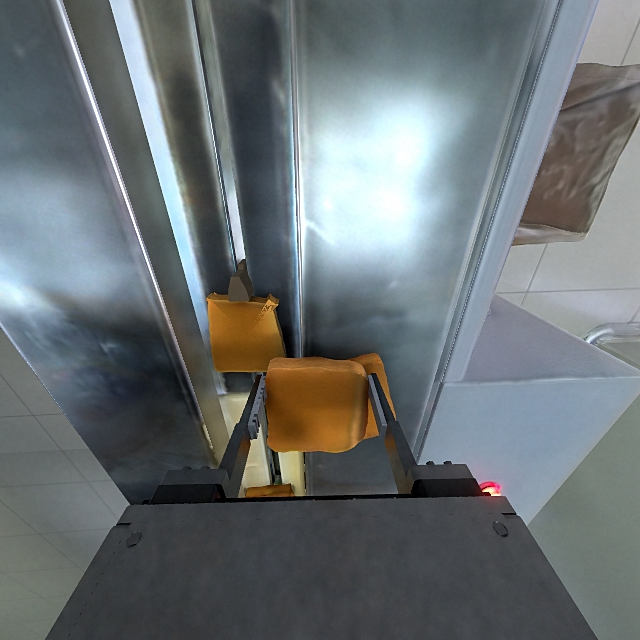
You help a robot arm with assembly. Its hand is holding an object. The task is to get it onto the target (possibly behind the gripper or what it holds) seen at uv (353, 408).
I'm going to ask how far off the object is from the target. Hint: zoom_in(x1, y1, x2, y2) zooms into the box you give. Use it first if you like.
zoom_in(110, 220, 440, 550)
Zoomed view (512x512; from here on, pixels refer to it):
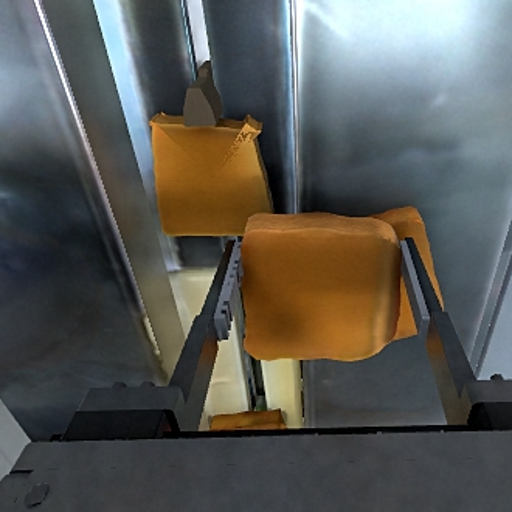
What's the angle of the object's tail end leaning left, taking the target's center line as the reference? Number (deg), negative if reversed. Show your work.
Leading end at (321, 282)
10 mm back along its center line: (321, 298)
If it were straight, that would be at (322, 297)
The difference has a component of 0.6 px left
At about 1.99 px/mm, that's 0.6 / 1.99 = 0.3 mm
Its tail end leans asin(0.3 / 10) = 2° that way, so its leading end points right
Final answer: 2
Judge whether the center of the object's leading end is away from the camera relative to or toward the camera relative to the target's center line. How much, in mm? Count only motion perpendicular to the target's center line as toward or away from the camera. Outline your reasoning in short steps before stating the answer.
Leading end at (321, 282), target at (377, 293)
Gap along the axis ≈ 5.0 mm
Pushed straight on, it lands at (320, 275)
Its miss has a component of 25.3 px toward the camera
Scale that way ≈ 1.3 px/mm
Offset = 25.3 / 1.3 = 19.5 mm
Final answer: 19.5 mm toward
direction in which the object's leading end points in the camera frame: [-0.02, -0.48, 0.88]
